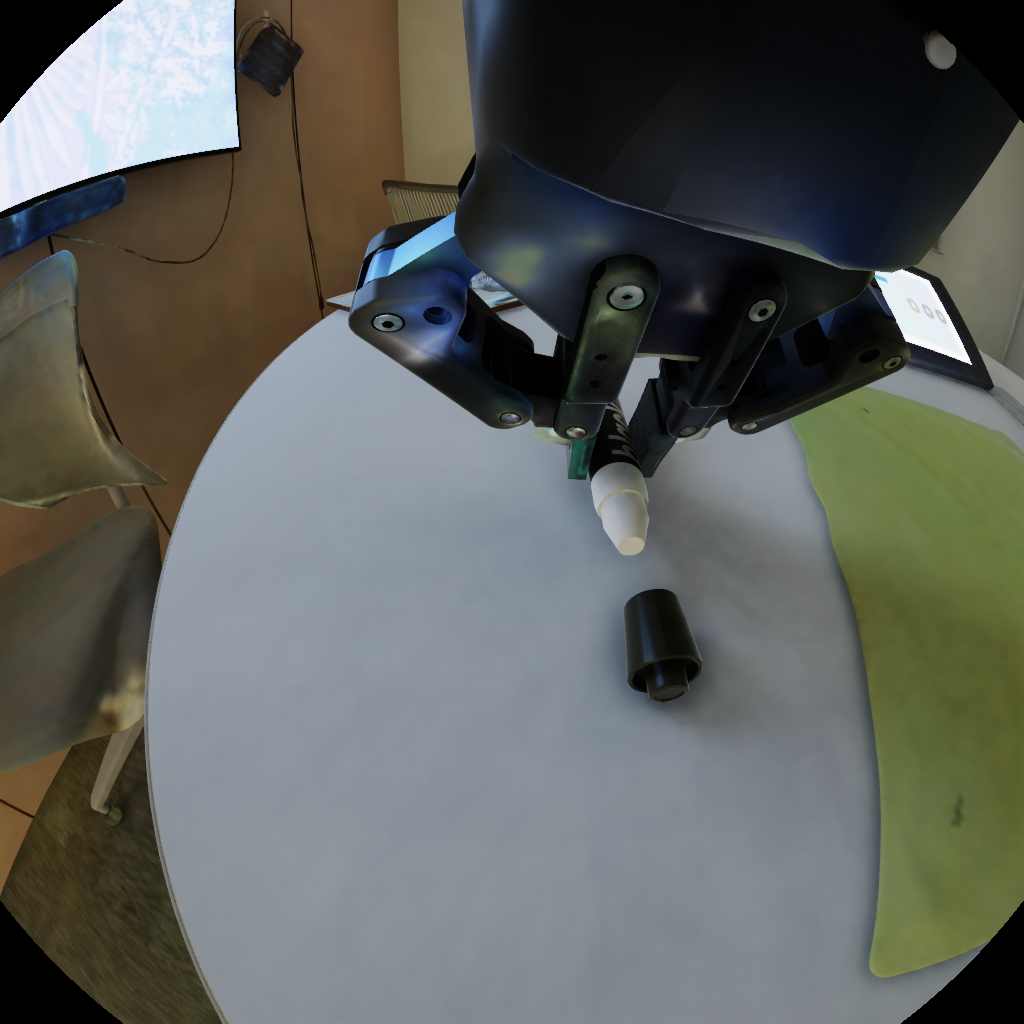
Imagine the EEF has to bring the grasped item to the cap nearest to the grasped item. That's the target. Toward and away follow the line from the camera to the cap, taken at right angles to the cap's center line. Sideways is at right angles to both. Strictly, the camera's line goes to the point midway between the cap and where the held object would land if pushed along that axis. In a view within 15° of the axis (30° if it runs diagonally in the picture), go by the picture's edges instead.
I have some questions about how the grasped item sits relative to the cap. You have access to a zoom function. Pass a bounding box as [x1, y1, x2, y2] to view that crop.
[530, 430, 740, 640]
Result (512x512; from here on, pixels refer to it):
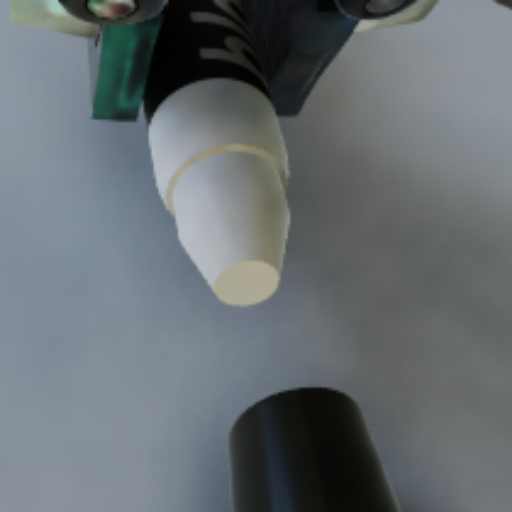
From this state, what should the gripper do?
Shift the grasped item 1.7 mm right and 9.2 mm away from the camera. Then guide it straight in.
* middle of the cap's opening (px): [295, 429]
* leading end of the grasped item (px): [246, 283]
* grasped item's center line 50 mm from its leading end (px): [191, 41]
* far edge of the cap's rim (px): [302, 463]
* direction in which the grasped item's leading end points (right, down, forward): [-0.03, 0.69, -0.73]
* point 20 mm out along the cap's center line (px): [265, 304]
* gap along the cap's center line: 15.9 mm
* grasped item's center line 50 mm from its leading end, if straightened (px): [186, 51]
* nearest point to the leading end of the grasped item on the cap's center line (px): [271, 328]
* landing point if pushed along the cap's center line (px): [270, 387]
